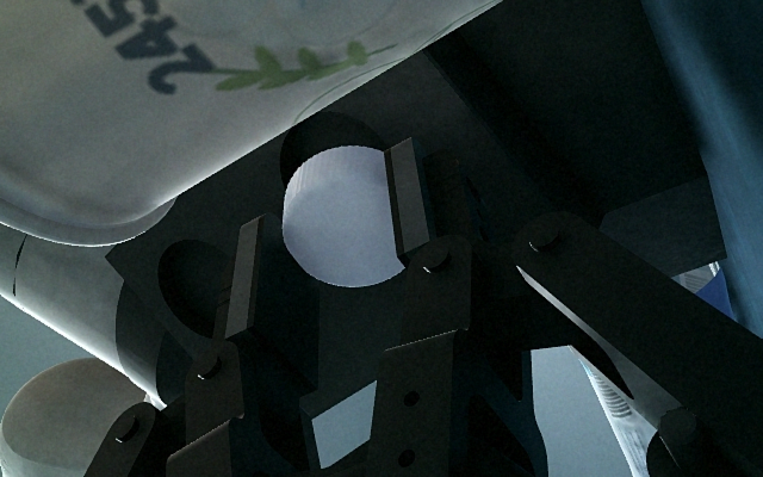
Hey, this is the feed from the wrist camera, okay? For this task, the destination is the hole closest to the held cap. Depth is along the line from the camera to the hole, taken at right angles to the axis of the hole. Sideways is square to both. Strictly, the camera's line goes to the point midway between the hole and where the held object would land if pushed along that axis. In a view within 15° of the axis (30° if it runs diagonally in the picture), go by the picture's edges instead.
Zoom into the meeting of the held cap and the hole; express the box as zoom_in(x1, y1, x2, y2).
zoom_in(220, 30, 550, 360)
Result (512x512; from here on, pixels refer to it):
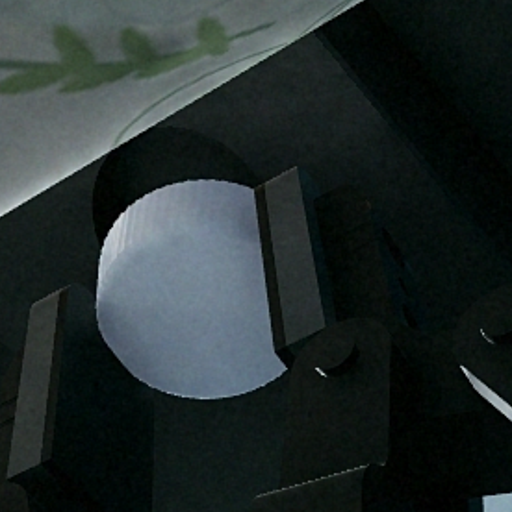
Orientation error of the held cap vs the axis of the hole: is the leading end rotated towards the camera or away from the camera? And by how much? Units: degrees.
Away, 11°
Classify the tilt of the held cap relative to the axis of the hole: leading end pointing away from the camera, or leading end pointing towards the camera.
Away
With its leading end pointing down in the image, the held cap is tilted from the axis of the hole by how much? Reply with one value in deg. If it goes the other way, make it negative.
-24
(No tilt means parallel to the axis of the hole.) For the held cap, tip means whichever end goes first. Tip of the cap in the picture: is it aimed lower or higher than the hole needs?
higher
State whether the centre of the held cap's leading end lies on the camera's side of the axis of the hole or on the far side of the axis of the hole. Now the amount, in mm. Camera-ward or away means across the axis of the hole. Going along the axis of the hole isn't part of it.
Camera's side, 10.6 mm
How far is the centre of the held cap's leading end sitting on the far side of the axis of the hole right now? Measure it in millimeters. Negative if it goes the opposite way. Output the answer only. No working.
-10.6
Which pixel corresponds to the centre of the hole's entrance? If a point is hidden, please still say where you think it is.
(181, 226)
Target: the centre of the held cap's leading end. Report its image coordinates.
(206, 271)
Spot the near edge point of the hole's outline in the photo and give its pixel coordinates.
(250, 168)
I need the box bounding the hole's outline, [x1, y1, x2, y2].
[92, 126, 276, 319]
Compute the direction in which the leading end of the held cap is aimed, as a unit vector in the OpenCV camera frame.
[-0.02, -0.59, 0.81]
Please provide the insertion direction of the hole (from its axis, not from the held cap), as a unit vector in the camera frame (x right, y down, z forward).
[0.40, -0.40, 0.82]
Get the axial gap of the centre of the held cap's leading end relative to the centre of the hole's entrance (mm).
18.3 mm
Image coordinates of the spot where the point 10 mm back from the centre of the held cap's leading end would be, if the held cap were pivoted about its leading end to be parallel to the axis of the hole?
(176, 297)
